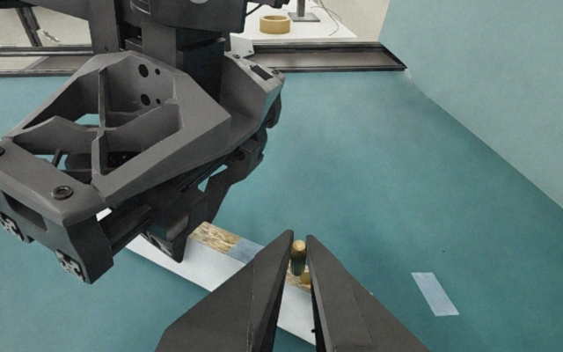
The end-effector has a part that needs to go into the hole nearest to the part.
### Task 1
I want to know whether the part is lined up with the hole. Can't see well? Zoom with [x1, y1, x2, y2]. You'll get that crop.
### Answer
[250, 210, 350, 310]
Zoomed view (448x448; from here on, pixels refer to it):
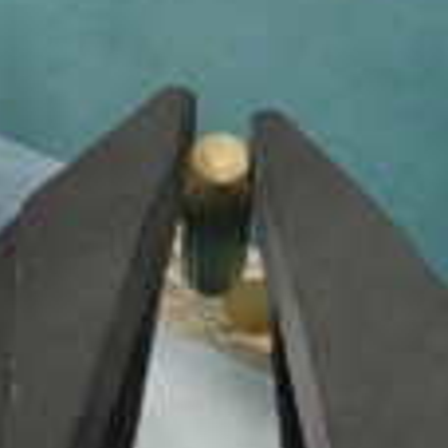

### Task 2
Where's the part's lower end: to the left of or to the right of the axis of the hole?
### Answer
left

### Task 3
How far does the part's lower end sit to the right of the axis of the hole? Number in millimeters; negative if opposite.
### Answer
-5.5

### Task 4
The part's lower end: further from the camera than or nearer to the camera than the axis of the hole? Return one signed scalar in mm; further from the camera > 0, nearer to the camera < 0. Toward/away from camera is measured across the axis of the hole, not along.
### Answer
-2.6

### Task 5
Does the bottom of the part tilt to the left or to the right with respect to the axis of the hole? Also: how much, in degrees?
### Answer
right, 0.9°

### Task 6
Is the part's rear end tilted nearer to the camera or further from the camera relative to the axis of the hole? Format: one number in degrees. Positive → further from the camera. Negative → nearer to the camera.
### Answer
-5.8

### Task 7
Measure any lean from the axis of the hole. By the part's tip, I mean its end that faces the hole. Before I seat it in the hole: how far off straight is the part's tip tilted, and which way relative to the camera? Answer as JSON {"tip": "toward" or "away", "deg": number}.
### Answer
{"tip": "away", "deg": 5.8}

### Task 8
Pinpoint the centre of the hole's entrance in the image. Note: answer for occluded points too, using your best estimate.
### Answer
x=254, y=306

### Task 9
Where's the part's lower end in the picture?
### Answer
x=212, y=275

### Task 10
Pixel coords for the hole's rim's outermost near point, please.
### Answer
x=251, y=335

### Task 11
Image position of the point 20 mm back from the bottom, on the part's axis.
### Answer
x=218, y=181

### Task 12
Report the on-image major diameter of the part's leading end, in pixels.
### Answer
61 px

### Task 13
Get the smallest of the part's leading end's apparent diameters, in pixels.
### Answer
55 px

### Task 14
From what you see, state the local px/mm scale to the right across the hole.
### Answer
8.1

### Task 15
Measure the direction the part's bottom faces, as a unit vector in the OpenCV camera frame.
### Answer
[0.00, 0.73, 0.69]

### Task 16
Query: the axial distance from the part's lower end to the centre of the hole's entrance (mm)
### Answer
8.7 mm

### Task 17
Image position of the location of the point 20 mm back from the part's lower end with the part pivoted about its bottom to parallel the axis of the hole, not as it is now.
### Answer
x=223, y=166

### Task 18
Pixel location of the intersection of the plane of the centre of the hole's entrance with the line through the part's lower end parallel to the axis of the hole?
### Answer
x=208, y=318

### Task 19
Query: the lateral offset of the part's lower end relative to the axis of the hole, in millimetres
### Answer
6.1 mm

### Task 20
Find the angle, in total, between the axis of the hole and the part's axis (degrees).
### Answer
5.9°
